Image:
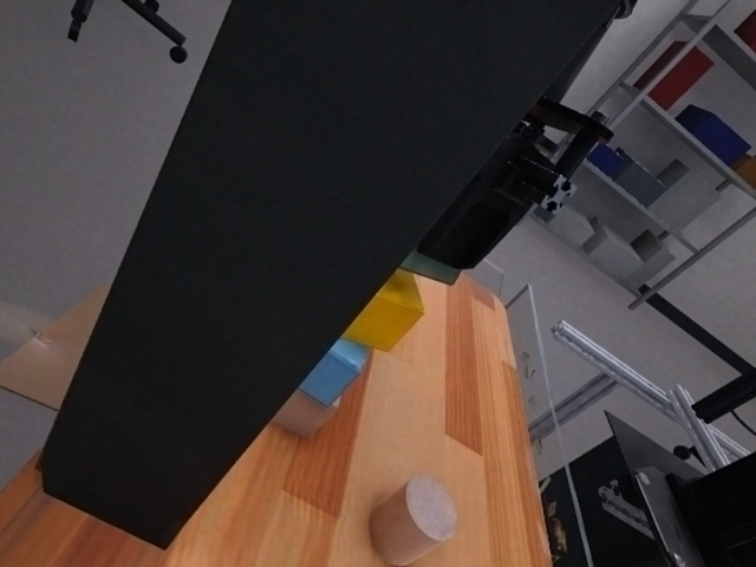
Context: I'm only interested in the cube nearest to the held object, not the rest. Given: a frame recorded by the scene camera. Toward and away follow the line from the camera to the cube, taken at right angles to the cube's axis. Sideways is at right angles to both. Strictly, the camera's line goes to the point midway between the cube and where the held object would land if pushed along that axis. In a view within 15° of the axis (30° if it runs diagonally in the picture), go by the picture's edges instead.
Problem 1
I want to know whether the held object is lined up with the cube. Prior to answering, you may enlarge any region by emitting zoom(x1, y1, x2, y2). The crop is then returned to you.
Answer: zoom(340, 180, 490, 330)
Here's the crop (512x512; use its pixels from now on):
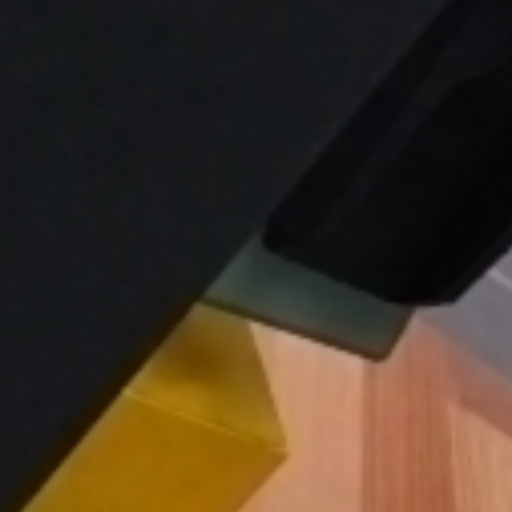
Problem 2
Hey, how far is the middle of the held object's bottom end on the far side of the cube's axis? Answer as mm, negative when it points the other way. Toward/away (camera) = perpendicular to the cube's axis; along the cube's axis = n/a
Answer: 1.8
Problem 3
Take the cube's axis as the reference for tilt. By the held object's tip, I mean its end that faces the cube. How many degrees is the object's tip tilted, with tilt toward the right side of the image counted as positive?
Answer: 13°
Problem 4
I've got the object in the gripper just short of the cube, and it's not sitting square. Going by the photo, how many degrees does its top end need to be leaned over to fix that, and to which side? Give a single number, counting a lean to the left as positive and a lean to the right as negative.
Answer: -13°
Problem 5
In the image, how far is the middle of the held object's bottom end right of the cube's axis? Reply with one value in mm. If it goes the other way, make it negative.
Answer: 0.6
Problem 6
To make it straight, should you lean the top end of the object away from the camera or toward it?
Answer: toward
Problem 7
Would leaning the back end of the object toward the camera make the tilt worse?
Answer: No
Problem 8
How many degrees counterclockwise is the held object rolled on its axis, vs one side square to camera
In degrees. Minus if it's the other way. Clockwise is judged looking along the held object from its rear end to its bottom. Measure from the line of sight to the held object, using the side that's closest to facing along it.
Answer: 28
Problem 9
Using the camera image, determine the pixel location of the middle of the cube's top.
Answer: (187, 344)
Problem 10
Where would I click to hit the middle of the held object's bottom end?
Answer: (246, 283)
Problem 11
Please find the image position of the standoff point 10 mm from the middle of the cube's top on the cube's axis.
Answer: (233, 291)
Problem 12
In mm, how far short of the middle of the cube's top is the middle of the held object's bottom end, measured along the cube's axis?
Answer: 11.1 mm
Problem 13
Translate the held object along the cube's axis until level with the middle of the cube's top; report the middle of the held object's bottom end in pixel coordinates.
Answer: (195, 342)
